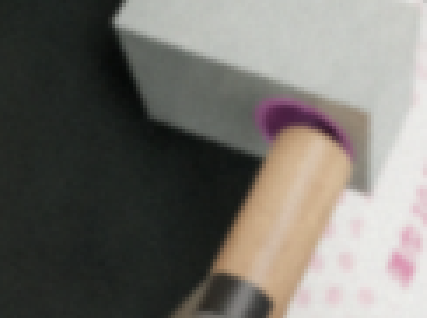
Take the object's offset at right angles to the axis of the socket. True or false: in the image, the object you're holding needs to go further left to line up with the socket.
True
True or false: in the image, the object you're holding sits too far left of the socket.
False
